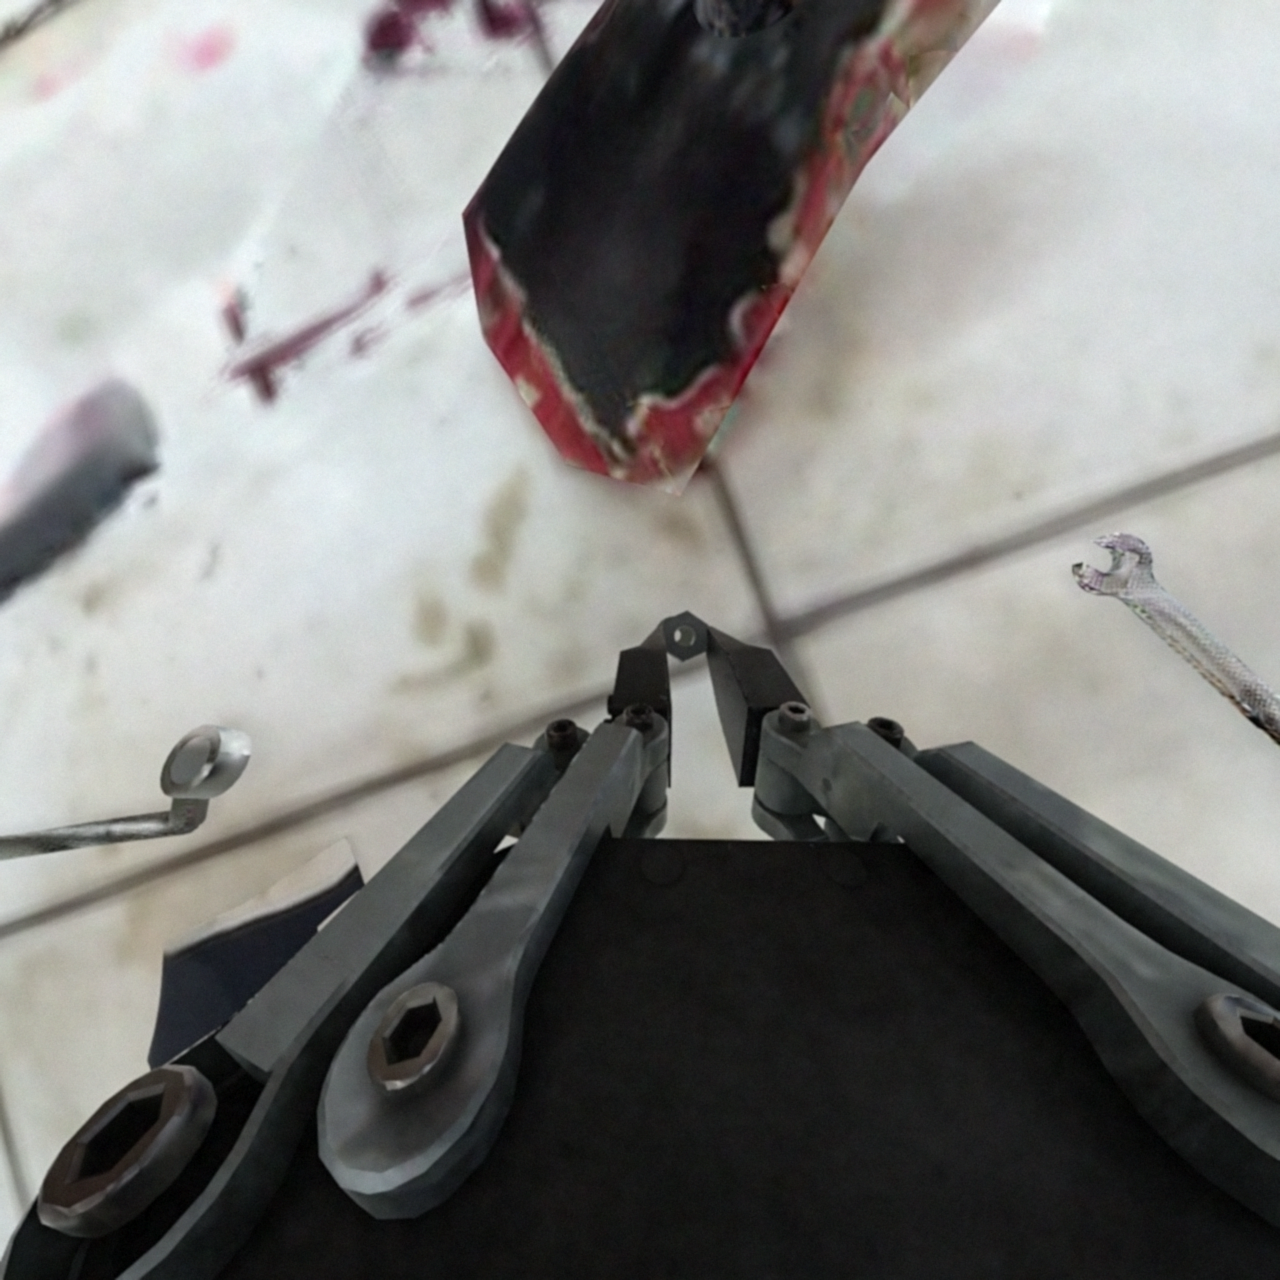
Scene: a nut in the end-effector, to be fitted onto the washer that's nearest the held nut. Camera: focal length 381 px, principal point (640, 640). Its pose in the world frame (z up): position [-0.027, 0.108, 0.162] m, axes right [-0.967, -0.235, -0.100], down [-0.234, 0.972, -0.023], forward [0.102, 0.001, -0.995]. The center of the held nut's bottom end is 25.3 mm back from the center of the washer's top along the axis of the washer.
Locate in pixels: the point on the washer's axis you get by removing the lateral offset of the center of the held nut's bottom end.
(673, 632)

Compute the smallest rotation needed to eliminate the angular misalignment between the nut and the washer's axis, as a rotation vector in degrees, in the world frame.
[-6, 3, 0]

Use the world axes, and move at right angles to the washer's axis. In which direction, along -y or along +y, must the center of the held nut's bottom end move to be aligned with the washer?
-y

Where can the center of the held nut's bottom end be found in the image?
(683, 638)

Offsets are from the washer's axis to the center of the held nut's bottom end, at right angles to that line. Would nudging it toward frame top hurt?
No

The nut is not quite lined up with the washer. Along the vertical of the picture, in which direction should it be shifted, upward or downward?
Upward

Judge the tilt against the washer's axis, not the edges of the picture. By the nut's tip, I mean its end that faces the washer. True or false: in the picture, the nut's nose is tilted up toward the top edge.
False

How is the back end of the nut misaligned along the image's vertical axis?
Tilted up

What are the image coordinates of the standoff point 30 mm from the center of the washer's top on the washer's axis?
(672, 631)

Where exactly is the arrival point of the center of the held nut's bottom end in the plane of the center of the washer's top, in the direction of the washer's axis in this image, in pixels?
(682, 640)

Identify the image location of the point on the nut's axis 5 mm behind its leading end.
(684, 636)

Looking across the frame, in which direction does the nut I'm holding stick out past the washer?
To the right.

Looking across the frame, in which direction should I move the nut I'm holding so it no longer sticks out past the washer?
To the left.

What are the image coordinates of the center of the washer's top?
(673, 635)

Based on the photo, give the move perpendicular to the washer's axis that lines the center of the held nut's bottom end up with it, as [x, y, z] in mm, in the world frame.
[3.9, -1.2, 0.0]

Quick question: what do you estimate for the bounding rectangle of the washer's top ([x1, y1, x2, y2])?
[654, 615, 693, 654]

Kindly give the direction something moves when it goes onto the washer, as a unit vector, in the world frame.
[0.00, 0.00, -1.00]
